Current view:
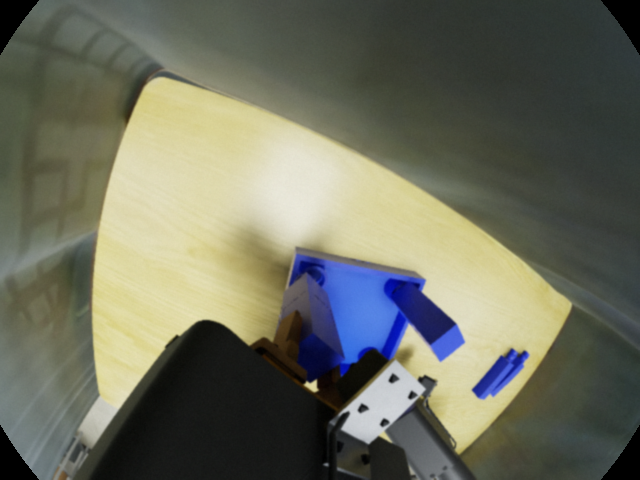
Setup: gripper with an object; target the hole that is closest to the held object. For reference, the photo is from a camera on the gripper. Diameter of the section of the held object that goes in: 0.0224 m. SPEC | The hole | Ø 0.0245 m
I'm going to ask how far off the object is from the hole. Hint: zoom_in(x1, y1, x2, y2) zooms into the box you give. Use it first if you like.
zoom_in(250, 250, 350, 350)
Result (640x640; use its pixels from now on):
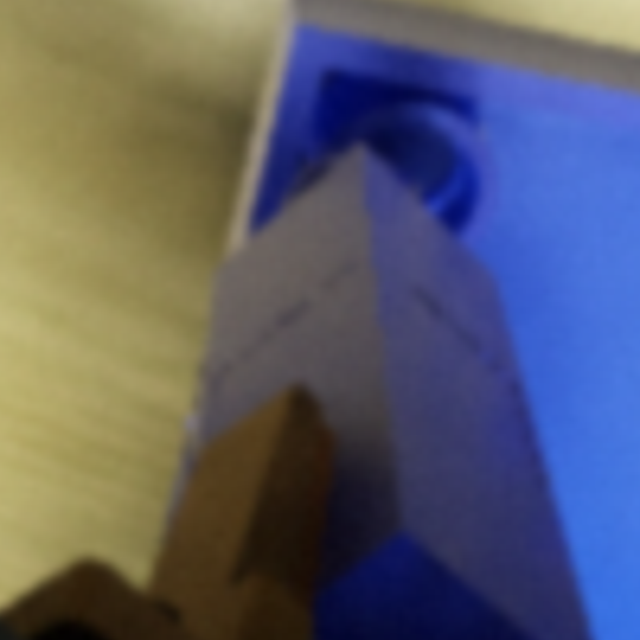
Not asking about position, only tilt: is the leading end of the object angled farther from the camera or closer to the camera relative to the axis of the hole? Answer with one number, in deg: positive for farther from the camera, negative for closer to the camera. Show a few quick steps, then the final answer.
If it were straight, the object would be seen about 23° from end-on
It's seen about 23° from end-on
Its back end leans 23 - 23 = 0°
Final answer: 0
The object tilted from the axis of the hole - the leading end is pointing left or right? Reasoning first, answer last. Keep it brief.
Leading end at (350, 207)
50 mm back along its center line: (361, 352)
If it were straight, that would be at (375, 352)
The difference has a component of 12.9 px left
At about 7.48 px/mm, that's 12.9 / 7.48 = 1.7 mm
Its back end leans asin(1.7 / 50) = 2° that way, so its leading end points right
Final answer: right
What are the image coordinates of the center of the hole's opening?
(406, 191)
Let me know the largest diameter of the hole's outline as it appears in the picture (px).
146
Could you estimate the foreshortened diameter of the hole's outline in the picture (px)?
132
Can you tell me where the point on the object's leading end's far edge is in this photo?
(362, 263)
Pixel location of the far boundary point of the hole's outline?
(420, 256)
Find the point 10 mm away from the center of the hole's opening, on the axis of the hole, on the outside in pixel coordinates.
(412, 214)
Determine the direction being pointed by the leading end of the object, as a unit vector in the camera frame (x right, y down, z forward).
[-0.09, -0.23, 0.97]
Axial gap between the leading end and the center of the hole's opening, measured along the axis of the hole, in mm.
Unclear at this size: probably 4 to 32 mm. A closer look would settle it.
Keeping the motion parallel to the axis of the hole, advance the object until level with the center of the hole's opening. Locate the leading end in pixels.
(346, 188)
